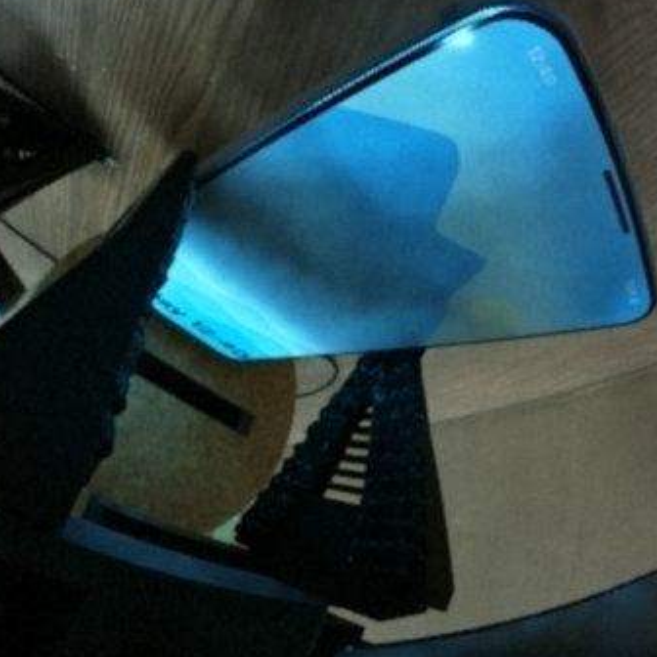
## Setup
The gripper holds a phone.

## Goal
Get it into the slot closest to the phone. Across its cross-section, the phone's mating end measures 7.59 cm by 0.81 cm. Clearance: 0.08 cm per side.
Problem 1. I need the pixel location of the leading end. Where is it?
(166, 306)
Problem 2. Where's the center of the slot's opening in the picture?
(176, 383)
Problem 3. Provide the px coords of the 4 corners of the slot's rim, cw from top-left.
(108, 327), (243, 411), (236, 429), (97, 348)
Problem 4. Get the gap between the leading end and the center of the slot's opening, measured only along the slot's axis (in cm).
1.78 cm
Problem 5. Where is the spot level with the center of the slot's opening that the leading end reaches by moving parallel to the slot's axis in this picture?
(147, 312)
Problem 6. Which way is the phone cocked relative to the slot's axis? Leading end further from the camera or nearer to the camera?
Further
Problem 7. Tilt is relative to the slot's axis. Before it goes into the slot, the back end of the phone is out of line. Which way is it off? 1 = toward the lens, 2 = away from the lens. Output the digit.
1
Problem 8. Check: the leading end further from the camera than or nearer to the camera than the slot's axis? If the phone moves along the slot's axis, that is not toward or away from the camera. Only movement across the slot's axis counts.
Nearer
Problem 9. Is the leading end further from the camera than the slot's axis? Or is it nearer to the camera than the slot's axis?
Nearer
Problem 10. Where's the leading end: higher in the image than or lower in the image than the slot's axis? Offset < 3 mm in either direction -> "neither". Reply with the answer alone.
Higher
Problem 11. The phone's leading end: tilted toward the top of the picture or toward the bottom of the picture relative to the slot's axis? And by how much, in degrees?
Up, 1°
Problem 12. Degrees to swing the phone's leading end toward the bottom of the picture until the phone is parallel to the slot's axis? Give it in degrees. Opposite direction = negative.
+1
